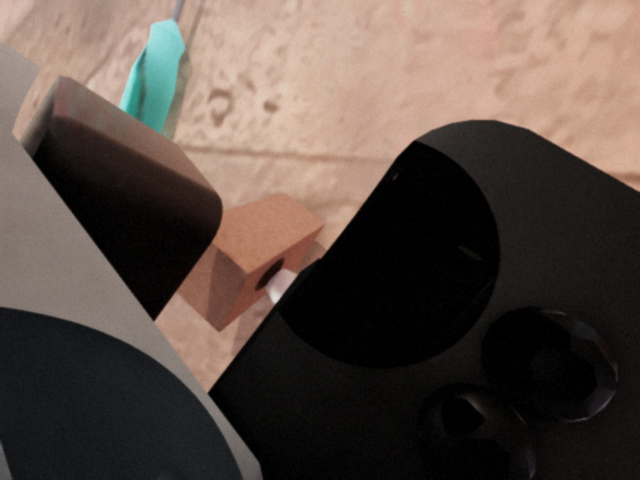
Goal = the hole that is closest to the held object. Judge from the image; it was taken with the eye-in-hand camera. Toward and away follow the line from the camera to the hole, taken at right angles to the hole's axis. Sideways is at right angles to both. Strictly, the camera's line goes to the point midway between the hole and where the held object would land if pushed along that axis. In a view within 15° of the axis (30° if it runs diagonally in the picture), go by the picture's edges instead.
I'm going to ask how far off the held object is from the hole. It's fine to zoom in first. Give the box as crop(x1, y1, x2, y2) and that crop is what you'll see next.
crop(230, 220, 330, 320)
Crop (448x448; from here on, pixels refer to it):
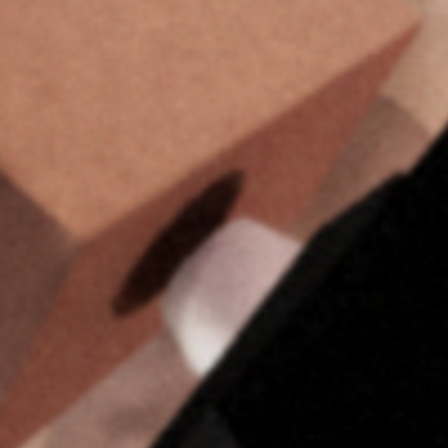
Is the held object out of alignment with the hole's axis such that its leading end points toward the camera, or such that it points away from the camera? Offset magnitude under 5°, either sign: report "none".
away
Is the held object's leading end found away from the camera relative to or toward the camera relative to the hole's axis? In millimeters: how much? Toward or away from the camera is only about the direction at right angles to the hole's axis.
Unclear from this view: probably between 7 mm toward and 3 mm away. I'd look again from closer, or from another side.
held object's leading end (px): [207, 266]
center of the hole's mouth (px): [180, 244]
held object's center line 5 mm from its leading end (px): [239, 296]
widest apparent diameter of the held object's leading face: 135 px
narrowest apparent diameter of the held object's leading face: 41 px
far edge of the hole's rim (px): [195, 257]
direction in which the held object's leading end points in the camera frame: [-0.75, -0.60, 0.28]
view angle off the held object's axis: 72.0°
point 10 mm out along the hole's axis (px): [248, 301]
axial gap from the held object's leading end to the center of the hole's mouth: 4 mm
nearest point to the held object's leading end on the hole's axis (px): [207, 267]
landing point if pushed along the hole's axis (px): [180, 244]
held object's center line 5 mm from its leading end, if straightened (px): [241, 295]
